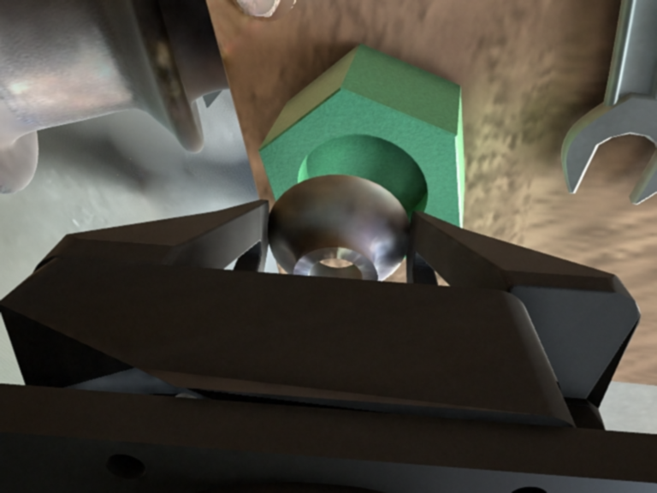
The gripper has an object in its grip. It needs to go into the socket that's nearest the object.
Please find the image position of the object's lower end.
(338, 228)
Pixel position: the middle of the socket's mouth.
(361, 192)
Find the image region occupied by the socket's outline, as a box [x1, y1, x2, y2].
[298, 134, 427, 242]
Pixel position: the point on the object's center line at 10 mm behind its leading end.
(337, 251)
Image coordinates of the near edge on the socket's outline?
(378, 137)
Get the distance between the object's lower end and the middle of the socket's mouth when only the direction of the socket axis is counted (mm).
23.7
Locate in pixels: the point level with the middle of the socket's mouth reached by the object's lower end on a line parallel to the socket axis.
(352, 183)
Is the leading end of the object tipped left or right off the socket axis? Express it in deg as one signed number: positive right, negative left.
-9
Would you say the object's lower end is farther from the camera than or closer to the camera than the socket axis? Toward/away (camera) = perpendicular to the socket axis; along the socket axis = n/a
closer
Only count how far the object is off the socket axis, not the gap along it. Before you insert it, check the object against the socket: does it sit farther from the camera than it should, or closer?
Closer
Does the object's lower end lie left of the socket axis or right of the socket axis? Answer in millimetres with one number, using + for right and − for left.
-3.6
